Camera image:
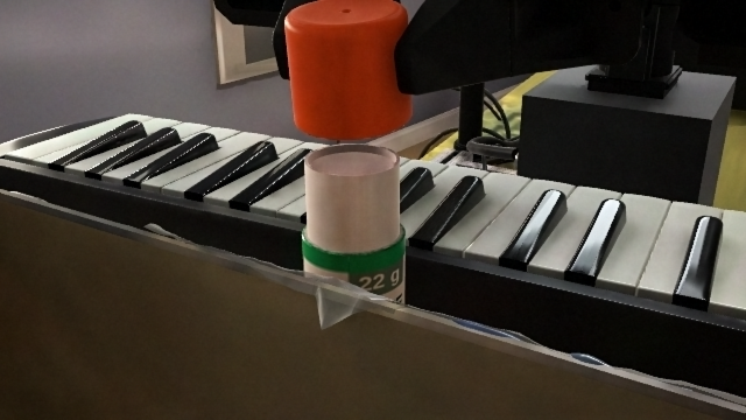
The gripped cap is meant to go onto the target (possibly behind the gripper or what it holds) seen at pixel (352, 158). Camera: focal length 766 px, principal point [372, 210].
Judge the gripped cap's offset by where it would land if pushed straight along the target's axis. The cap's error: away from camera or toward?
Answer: Toward the camera.
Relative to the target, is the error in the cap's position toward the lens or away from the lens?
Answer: Toward the lens
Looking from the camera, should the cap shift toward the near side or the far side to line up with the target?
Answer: Far side
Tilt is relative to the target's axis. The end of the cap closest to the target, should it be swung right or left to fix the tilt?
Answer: It should be swung left.
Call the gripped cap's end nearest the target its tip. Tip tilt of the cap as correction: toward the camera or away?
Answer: As correction, the tip should be tilted 5° toward the camera.
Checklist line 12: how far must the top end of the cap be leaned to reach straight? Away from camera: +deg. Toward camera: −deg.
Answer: 5°
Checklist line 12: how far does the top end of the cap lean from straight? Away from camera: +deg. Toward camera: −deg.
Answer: -5°
